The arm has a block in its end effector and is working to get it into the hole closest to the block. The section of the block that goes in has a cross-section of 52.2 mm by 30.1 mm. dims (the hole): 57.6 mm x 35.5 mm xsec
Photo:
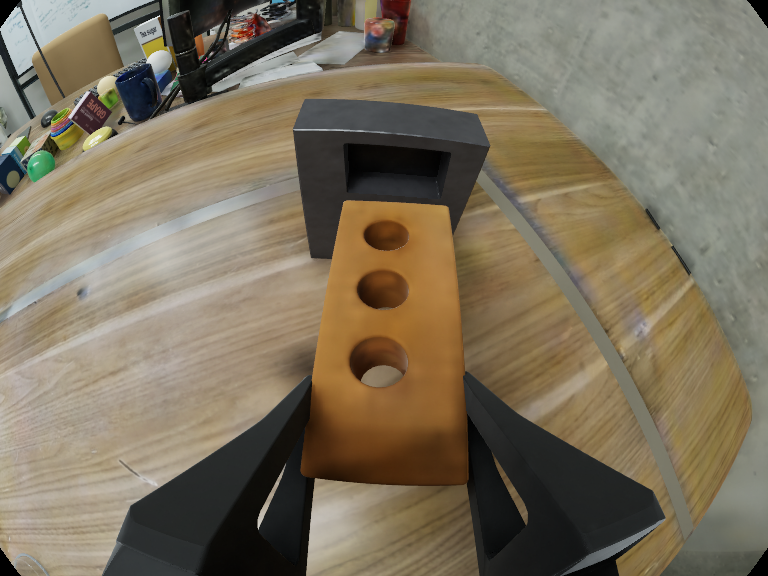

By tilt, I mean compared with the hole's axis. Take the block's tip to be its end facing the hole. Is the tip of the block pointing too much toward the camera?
No
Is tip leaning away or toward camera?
away
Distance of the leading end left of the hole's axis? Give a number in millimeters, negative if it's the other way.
0.7
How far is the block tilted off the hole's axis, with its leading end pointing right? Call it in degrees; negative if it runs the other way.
3
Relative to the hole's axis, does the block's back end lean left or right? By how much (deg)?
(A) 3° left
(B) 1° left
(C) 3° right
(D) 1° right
A
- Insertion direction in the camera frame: [0.00, -0.87, 0.49]
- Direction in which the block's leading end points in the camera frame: [0.06, -0.82, 0.56]
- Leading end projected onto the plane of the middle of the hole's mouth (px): (395, 184)
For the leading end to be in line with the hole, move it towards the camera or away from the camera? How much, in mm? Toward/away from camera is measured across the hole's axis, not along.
Towards, 8.9 mm
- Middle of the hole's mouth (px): (396, 172)
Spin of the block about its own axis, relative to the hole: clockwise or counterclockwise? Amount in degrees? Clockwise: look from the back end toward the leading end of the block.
Counterclockwise, 5°
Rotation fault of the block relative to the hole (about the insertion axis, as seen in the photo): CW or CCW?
CCW
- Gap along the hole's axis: 29.5 mm
